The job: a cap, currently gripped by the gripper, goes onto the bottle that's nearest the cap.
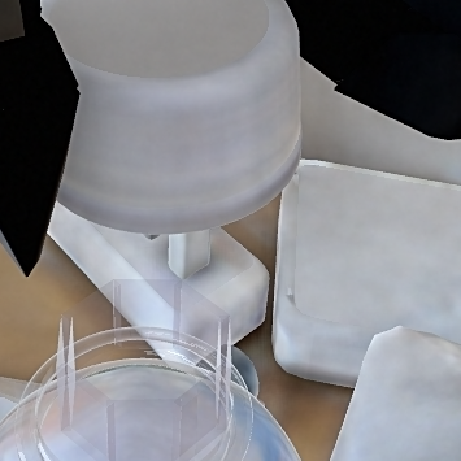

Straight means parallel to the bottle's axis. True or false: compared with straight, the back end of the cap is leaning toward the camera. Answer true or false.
false
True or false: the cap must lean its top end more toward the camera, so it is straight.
True
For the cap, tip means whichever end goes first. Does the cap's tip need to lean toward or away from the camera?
It needs to lean away from the camera.
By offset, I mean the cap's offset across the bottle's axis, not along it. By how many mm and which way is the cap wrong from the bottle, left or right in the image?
2.6 mm right
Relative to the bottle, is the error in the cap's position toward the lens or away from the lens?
Toward the lens
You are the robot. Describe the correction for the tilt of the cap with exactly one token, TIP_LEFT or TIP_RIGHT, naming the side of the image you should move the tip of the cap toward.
TIP_LEFT
